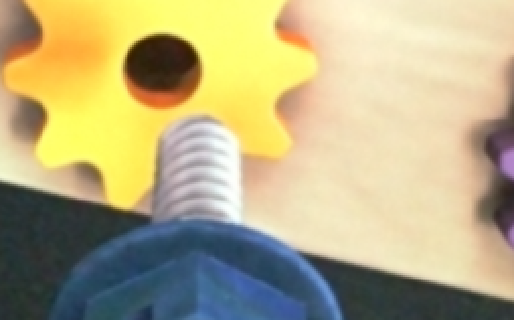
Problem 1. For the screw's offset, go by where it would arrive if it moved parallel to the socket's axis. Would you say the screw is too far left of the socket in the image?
No

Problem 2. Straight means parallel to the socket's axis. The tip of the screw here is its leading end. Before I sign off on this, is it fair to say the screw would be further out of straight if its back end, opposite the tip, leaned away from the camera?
Yes

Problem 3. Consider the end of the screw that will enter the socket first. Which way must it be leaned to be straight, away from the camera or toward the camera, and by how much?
Away from the camera, 7°

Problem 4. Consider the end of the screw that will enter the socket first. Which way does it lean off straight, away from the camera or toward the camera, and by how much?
Toward the camera, 7°

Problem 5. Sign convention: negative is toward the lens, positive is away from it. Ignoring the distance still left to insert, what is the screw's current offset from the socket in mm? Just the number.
3

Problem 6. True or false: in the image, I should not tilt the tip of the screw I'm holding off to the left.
False

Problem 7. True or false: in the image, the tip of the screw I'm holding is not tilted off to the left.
True
